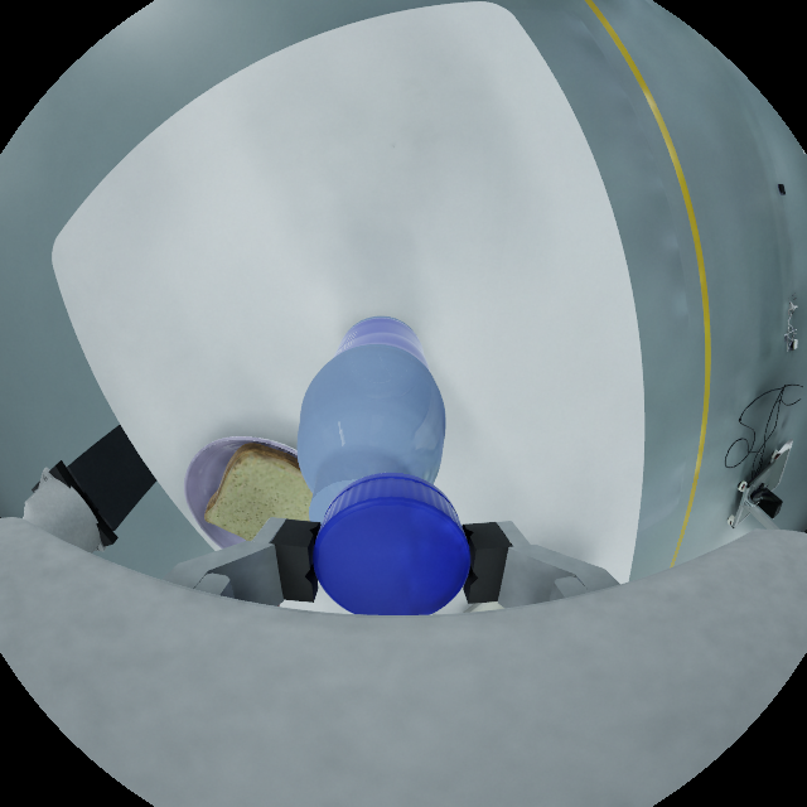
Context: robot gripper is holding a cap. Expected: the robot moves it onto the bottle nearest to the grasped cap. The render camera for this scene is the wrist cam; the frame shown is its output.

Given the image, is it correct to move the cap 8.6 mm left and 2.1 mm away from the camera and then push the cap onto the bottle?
No. Tilt the cap's rear end 17° away from the camera, pivoting on its leading end. Then make that move, and slide it straight on.
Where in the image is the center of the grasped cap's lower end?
(391, 535)
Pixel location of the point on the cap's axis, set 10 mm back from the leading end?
(391, 553)
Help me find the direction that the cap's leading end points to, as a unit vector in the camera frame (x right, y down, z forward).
[-0.03, -0.10, 0.99]
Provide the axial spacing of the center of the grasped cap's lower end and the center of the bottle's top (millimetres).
7.4
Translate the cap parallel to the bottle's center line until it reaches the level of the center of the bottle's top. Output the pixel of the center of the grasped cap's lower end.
(391, 519)
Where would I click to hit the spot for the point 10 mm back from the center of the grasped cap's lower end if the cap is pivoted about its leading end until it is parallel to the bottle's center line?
(391, 561)
